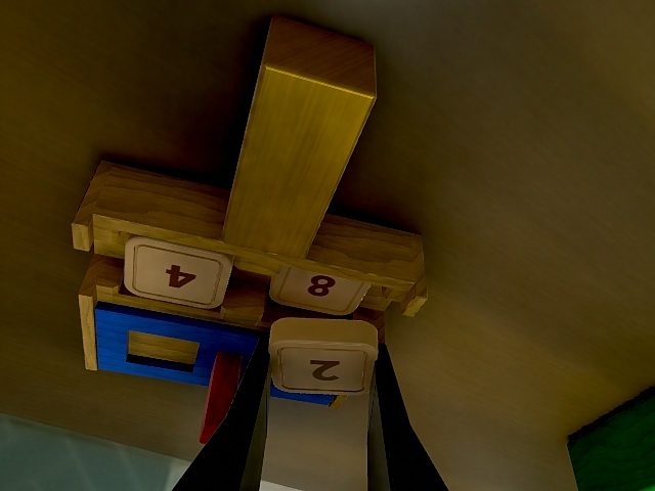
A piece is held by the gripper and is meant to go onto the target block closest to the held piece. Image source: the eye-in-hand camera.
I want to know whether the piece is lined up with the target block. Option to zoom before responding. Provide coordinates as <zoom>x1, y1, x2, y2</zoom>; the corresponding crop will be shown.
<zoom>230, 200, 430, 400</zoom>
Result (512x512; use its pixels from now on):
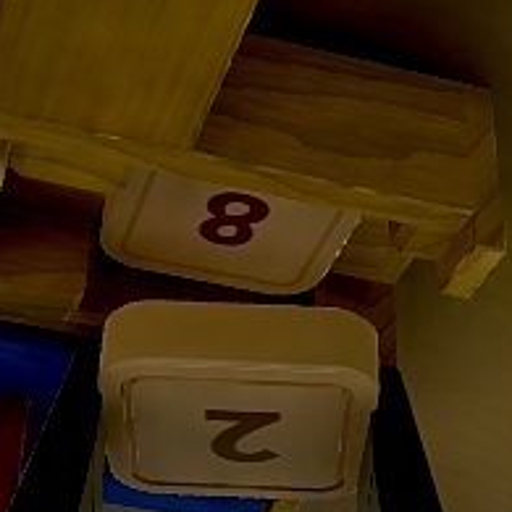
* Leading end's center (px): [241, 374]
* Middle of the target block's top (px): [233, 221]
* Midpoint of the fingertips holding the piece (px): [236, 443]
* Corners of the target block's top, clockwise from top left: [143, 122], [391, 176], [309, 304], [89, 262]
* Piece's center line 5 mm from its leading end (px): [238, 415]
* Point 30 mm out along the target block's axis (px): [220, 460]
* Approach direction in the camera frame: [0.04, -0.77, 0.64]
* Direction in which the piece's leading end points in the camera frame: [0.04, -0.75, 0.66]
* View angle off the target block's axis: 55°
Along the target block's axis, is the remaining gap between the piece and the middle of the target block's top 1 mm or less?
No
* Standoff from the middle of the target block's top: 0.0198 m
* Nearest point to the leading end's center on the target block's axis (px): [225, 372]
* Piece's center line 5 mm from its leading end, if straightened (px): [239, 416]
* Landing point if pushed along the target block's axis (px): [247, 223]
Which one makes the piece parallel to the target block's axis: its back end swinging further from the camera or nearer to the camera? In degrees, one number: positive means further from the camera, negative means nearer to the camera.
2
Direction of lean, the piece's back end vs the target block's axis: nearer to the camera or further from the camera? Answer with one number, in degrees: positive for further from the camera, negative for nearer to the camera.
-2
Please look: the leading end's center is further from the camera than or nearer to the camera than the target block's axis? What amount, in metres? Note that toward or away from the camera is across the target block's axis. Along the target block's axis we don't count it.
Further, 0.0002 m
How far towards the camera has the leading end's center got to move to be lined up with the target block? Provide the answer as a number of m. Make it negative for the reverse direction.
0.0002
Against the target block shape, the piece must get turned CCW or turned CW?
CW
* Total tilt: 2°
